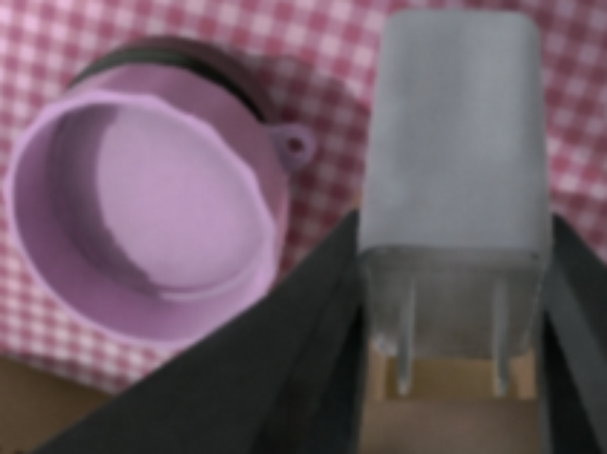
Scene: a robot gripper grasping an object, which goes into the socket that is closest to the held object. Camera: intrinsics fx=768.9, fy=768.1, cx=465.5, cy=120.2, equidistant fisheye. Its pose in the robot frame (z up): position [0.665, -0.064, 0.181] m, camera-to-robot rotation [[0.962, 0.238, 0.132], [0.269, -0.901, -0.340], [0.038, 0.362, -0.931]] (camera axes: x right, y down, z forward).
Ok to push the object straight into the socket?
No. Swing the object's back end 30 deg farther from the camera, pivoting on its leading end. Roll it 2 deg counterclockwise, as seen from its back end. Then push it straight in.
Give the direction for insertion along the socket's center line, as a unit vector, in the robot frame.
[0.26, -0.97, 0.00]
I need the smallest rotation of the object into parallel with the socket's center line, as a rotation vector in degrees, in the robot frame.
[-29, -8, 0]
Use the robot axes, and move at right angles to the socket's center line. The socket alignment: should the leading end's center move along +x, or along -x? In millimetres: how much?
-x, 0.2 mm
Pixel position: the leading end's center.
(454, 248)
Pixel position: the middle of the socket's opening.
(452, 320)
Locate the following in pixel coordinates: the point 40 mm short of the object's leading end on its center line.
(458, 112)
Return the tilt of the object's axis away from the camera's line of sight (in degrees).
29 deg
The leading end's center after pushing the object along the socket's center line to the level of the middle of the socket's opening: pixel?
(453, 319)
